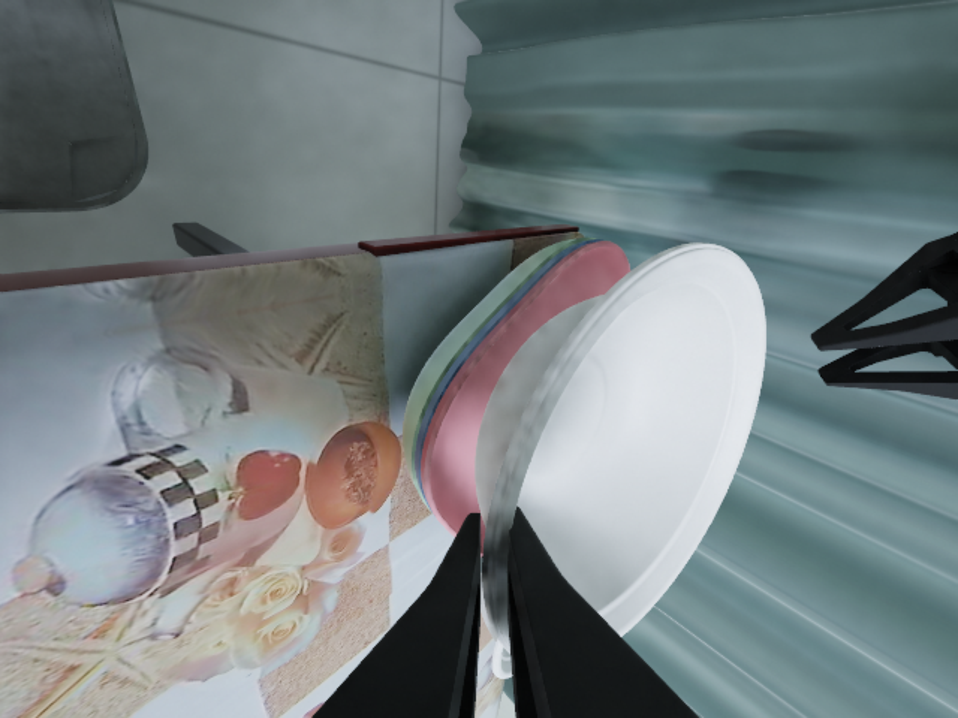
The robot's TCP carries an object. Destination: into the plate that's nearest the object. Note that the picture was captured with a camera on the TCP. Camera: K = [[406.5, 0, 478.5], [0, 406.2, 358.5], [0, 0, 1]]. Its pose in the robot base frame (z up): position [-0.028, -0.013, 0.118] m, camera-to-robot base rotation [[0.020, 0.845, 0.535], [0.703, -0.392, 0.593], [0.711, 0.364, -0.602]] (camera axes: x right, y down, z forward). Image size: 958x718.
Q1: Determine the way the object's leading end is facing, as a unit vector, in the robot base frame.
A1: [0.16, 0.13, -0.98]

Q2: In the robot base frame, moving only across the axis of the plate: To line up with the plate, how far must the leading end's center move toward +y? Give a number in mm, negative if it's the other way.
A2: 23.5

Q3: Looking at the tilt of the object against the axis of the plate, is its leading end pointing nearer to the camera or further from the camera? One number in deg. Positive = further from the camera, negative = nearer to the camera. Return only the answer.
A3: 12

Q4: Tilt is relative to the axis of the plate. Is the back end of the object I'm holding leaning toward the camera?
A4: Yes.

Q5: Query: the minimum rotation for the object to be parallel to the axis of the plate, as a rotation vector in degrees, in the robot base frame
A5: [-8, 9, 0]

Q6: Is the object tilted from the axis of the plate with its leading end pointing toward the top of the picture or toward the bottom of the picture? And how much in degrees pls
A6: 1° down

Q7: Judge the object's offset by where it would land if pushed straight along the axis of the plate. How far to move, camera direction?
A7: 31.8 mm away from the camera.

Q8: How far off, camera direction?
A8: 31.8 mm too close to the camera.

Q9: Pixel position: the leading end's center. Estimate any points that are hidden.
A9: (558, 417)

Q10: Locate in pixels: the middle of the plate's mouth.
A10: (556, 413)

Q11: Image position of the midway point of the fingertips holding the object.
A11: (493, 528)

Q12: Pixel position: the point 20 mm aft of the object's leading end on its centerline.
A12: (600, 438)

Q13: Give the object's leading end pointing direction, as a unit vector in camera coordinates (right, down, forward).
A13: [-0.60, -0.28, 0.75]
